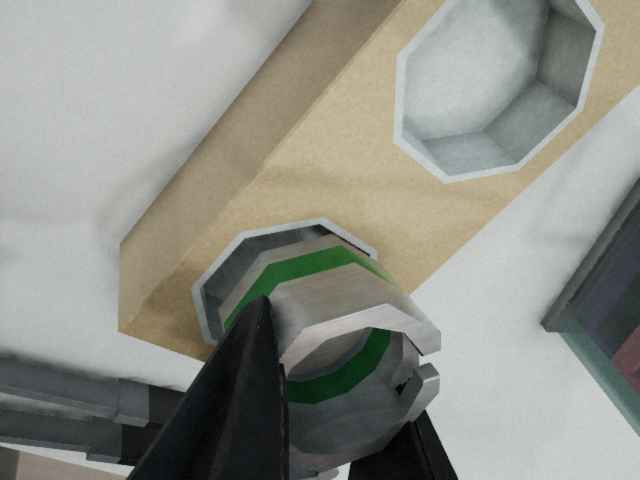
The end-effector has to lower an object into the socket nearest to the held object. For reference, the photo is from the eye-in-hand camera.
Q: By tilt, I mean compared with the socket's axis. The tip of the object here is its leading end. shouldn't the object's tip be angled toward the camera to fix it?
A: yes
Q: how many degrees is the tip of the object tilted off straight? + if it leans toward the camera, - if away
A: -8°
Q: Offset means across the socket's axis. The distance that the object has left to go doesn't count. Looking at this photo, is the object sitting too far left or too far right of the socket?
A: It's sitting too far right.
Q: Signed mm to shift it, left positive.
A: 2.6 mm
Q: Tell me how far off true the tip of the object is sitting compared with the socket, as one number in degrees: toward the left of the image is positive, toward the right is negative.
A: 7°
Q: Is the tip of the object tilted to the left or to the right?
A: The tip is tilted to the left.
